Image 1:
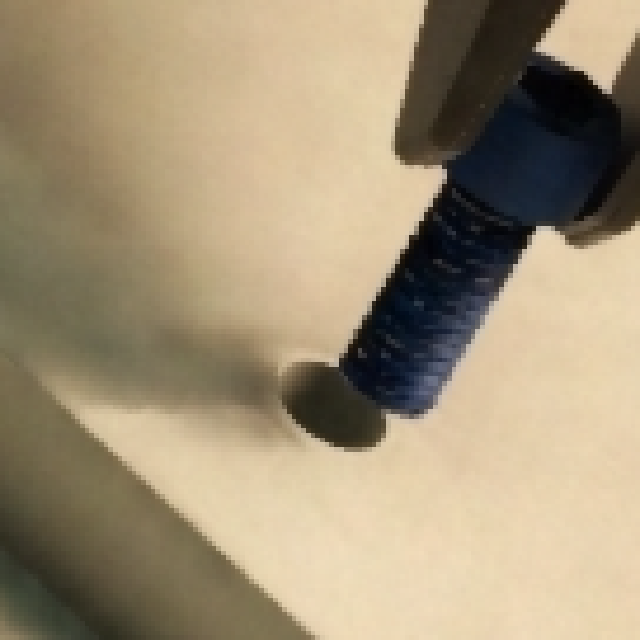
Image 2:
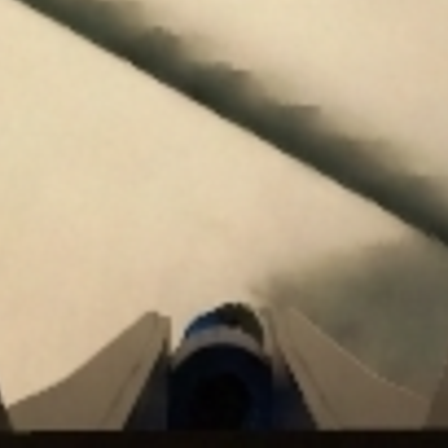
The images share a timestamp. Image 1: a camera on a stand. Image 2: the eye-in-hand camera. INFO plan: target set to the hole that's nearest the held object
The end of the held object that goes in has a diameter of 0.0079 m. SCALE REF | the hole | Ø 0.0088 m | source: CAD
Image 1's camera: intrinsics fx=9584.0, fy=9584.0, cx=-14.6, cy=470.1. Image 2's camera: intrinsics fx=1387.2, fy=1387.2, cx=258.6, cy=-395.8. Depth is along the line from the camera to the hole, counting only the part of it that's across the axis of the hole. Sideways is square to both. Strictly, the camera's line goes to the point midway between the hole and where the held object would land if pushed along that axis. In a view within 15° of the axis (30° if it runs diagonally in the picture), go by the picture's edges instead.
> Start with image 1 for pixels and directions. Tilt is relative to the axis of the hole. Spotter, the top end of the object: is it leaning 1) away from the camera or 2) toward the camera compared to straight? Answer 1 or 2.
1
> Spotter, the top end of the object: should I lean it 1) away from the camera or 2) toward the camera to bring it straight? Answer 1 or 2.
2
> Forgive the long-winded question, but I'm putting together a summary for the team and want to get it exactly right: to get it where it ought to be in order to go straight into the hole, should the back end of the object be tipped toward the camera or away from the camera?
Toward
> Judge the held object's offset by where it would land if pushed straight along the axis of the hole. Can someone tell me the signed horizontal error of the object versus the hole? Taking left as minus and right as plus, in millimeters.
+2.4 mm
